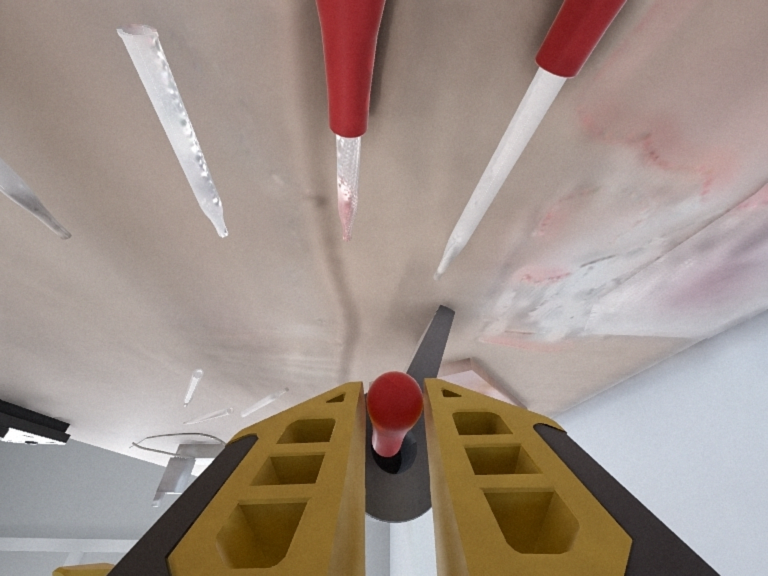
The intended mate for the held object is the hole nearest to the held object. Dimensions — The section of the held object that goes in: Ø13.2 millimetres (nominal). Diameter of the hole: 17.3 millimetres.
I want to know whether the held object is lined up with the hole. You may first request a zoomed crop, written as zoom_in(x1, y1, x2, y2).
zoom_in(310, 390, 440, 520)
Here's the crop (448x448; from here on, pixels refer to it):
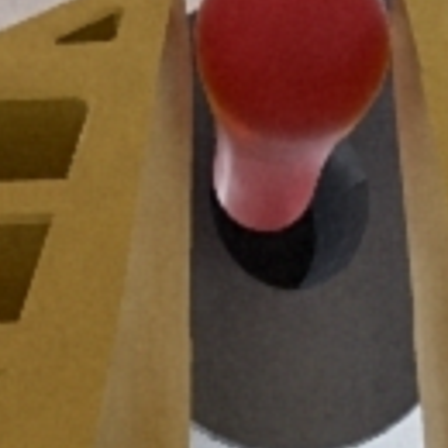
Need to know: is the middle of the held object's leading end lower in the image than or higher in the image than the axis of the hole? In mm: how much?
higher, 1 mm
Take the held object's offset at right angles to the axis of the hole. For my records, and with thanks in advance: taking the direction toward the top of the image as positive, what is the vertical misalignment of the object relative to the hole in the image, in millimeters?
+1 mm
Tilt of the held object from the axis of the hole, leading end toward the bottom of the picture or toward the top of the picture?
down
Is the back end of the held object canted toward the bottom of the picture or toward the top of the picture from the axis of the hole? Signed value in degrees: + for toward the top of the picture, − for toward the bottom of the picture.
+7
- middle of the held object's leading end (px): (264, 176)
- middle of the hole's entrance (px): (290, 194)
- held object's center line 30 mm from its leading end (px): (289, 52)
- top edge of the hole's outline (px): (288, 107)
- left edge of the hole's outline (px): (209, 191)
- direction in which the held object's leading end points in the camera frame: [-0.06, 0.71, 0.70]
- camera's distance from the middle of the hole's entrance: 12.2 cm
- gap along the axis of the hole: 5 mm
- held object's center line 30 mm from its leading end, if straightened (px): (336, 101)
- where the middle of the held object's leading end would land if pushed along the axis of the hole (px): (255, 185)
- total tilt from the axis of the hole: 10°
